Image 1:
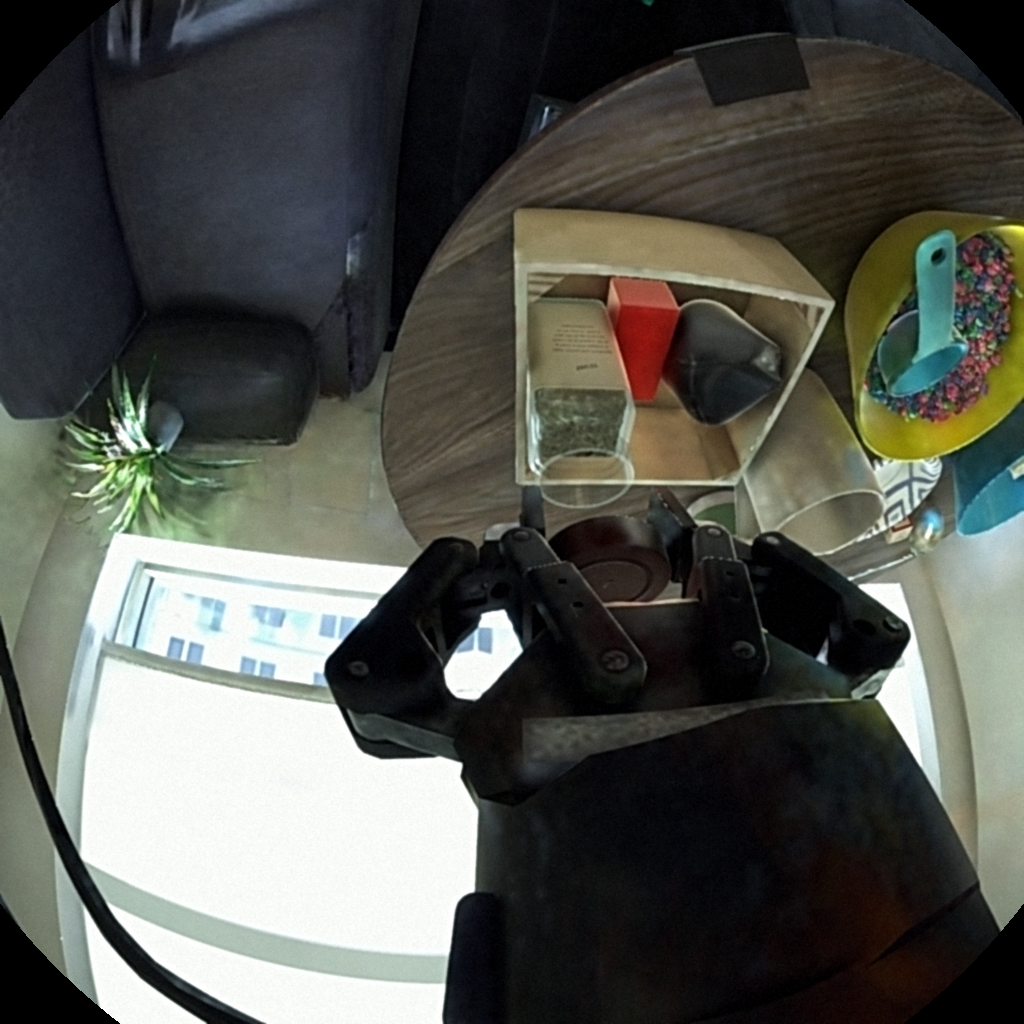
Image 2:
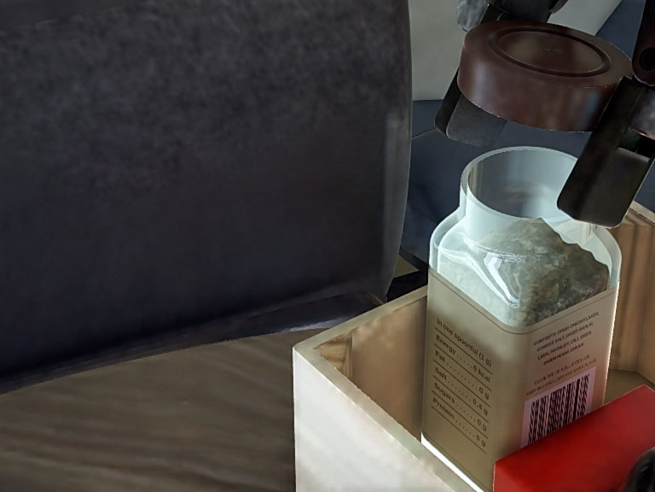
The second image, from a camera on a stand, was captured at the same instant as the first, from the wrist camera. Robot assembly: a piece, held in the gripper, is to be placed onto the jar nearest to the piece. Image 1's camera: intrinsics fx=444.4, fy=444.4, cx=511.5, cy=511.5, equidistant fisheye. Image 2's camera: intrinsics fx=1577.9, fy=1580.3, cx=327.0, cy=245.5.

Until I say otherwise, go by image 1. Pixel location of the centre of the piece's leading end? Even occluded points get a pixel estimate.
x=603, y=556
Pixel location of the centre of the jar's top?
x=584, y=480
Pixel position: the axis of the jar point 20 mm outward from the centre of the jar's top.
x=590, y=525
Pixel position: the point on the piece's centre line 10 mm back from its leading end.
x=606, y=580
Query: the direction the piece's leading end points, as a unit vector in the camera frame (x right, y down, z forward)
[0.01, -0.73, 0.68]
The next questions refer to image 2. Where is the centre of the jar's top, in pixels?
x=531, y=183
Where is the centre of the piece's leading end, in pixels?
x=540, y=95
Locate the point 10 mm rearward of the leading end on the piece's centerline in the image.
x=548, y=59
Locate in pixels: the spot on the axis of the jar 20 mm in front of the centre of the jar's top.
x=536, y=120
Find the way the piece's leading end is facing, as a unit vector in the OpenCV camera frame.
[-0.14, 0.87, 0.48]
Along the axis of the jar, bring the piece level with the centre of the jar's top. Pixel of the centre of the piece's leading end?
x=531, y=194
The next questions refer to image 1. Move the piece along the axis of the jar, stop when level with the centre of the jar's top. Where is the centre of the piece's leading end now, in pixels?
x=594, y=486
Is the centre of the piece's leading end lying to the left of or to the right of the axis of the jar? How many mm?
Right, 3.5 mm
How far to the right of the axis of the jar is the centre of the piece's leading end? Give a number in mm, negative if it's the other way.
3.5
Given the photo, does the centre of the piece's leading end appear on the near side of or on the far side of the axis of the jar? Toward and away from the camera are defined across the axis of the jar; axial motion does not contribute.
Far side
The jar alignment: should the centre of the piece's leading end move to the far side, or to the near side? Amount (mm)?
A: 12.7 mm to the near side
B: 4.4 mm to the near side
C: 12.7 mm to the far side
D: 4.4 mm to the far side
B
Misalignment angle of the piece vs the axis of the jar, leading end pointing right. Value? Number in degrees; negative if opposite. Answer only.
-2
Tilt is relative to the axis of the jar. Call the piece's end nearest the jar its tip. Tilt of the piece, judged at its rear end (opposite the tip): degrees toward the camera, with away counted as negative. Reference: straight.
10°
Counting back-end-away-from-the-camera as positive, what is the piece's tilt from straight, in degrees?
-10 degrees
